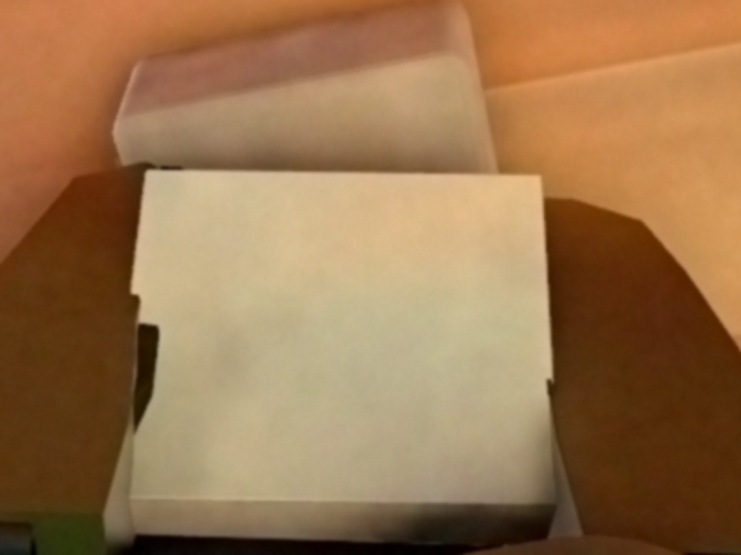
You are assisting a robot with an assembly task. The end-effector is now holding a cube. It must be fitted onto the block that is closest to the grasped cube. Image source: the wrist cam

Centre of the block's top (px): (325, 244)
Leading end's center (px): (346, 290)
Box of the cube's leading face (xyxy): [145, 168, 542, 393]
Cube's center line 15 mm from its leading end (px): (341, 445)
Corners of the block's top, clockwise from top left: (102, 121), (469, 50), (528, 356), (199, 412)
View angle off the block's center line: 29°
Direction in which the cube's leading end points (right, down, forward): [0.01, -0.82, 0.58]
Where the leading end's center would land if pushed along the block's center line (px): (348, 247)
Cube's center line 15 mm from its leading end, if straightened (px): (339, 393)
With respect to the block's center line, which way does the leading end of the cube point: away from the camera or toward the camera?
Toward
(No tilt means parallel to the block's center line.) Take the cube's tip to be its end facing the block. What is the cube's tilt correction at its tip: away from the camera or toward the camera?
The tip needs 21° away from the camera.
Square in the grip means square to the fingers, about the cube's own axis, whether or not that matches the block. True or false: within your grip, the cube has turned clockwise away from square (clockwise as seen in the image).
False
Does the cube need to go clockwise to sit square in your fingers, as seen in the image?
Yes
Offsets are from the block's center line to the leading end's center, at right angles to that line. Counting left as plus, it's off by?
-2 mm
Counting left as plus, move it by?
2 mm
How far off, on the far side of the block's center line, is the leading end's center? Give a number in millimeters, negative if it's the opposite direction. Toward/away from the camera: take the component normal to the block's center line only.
0
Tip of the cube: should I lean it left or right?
Right.
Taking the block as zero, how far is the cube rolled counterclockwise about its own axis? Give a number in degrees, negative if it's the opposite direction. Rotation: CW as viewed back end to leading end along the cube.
-13
